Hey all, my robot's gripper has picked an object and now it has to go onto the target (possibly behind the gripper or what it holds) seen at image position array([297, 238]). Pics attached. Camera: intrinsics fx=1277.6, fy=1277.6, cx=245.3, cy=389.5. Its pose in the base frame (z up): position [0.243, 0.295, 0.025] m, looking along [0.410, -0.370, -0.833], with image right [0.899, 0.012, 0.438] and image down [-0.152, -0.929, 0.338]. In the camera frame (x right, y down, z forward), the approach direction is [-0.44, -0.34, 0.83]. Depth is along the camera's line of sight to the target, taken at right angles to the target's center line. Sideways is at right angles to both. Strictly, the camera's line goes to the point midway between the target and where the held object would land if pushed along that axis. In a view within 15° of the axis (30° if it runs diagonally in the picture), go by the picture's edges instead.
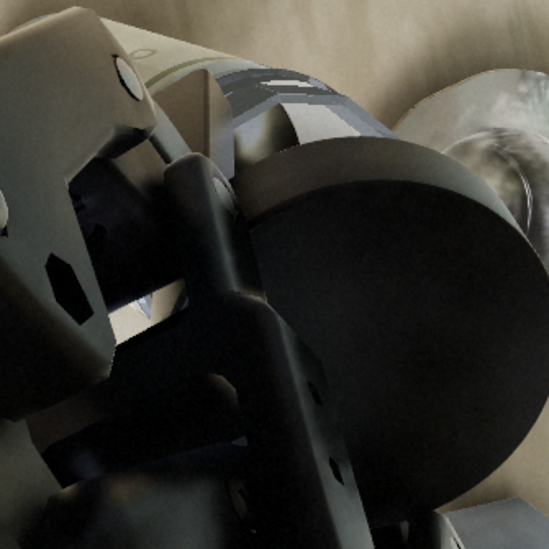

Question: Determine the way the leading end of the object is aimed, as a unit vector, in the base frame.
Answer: [0.33, 0.19, -0.93]
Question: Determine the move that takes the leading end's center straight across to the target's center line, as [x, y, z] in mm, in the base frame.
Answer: [8.5, 2.7, 0.0]
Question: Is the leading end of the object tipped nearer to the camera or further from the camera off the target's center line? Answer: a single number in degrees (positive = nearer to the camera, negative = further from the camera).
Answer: -11
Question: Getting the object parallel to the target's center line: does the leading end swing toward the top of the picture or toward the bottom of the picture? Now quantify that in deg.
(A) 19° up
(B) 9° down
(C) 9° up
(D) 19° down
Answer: D
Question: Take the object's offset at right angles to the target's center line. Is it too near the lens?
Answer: Yes
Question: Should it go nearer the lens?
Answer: No
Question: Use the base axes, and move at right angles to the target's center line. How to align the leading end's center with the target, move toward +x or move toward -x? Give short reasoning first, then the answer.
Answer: Move toward the bottom of the picture ≈ -6.7 mm, along [-0.52, -0.86, 0.00]
Move further from the camera ≈ 5.9 mm, along [0.86, -0.52, 0.00]
x: -6.7 × -0.52 + 5.9 × 0.86 = 8.6 mm
Answer: +x
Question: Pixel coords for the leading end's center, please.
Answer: [342, 317]
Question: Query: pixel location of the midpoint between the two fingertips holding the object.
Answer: [248, 250]
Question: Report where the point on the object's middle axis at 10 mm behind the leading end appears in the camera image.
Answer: [355, 357]
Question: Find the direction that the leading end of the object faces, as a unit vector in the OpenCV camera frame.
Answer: [-0.11, -0.54, 0.83]
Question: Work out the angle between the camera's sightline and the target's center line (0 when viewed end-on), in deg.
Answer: 32°
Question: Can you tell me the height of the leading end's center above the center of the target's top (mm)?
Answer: 28.4 mm
